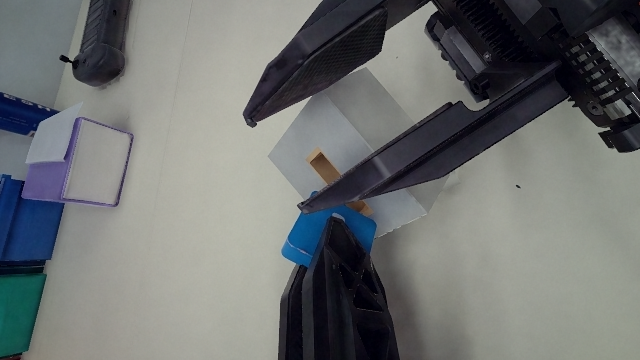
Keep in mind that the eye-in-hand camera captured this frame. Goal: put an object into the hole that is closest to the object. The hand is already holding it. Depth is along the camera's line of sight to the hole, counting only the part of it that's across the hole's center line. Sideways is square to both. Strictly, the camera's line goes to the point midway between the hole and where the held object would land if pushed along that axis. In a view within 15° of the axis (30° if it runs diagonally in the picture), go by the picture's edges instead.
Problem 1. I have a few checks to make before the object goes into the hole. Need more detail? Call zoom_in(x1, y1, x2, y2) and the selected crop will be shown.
zoom_in(250, 100, 450, 300)
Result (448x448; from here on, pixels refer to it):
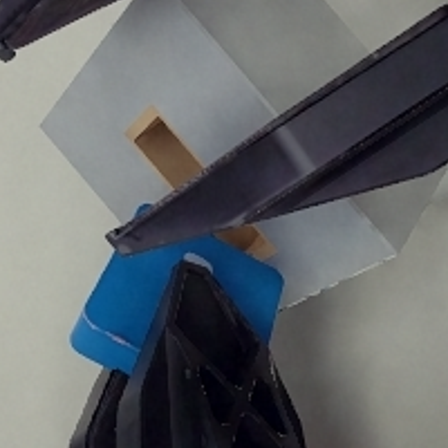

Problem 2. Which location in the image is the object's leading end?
[205, 249]

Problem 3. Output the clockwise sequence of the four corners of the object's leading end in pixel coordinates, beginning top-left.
[144, 199], [285, 273], [264, 298], [130, 227]

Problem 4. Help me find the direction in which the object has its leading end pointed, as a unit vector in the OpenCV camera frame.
[0.32, -0.59, 0.74]

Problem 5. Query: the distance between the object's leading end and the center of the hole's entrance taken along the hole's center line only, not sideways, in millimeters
3.9 mm

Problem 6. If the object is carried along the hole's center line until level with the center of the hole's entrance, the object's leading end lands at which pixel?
[215, 239]

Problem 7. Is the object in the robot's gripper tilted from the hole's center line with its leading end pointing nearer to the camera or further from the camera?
further

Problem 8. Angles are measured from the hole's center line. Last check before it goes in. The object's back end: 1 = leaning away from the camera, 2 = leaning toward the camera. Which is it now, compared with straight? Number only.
2

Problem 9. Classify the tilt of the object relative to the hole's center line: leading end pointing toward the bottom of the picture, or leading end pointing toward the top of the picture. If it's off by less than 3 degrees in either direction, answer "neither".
up

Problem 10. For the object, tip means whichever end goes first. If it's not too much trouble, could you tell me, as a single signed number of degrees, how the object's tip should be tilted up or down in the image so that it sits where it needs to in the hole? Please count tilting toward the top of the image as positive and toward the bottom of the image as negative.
-15°

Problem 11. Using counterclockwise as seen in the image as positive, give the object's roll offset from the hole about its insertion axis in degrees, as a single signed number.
16

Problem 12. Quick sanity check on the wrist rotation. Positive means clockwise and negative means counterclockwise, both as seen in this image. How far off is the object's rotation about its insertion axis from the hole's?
-16°
